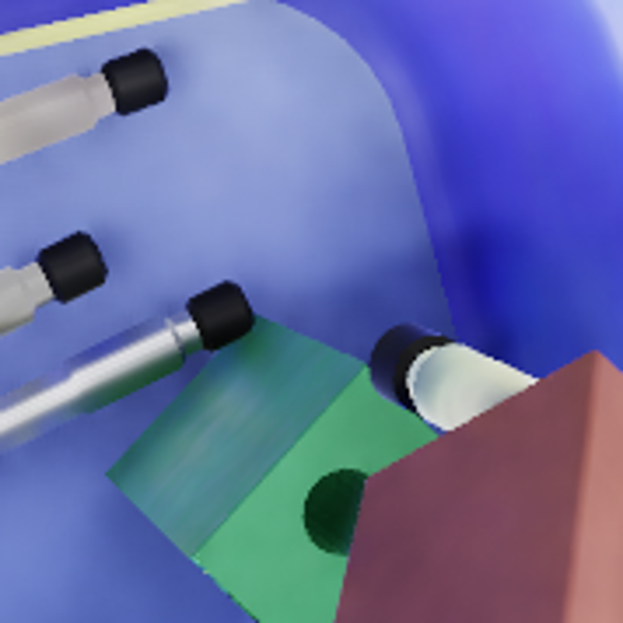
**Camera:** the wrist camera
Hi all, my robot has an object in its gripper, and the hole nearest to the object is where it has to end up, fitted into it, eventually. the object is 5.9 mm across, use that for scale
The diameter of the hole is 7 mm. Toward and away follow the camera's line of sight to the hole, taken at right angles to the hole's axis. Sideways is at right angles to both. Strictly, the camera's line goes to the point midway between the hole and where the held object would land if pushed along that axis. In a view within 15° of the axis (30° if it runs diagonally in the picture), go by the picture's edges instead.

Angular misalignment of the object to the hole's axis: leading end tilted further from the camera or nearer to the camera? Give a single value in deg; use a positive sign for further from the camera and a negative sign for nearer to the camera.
-12
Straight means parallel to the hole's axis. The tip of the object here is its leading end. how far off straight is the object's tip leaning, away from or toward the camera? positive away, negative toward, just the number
-12°
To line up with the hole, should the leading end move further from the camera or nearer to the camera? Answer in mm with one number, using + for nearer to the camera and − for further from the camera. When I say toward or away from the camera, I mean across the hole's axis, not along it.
-10
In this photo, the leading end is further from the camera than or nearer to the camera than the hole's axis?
nearer
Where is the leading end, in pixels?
(400, 360)
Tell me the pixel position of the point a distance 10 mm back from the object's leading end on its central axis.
(461, 390)
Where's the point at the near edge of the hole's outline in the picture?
(308, 492)
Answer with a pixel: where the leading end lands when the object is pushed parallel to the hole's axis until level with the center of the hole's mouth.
(318, 325)
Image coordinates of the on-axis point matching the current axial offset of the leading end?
(430, 571)
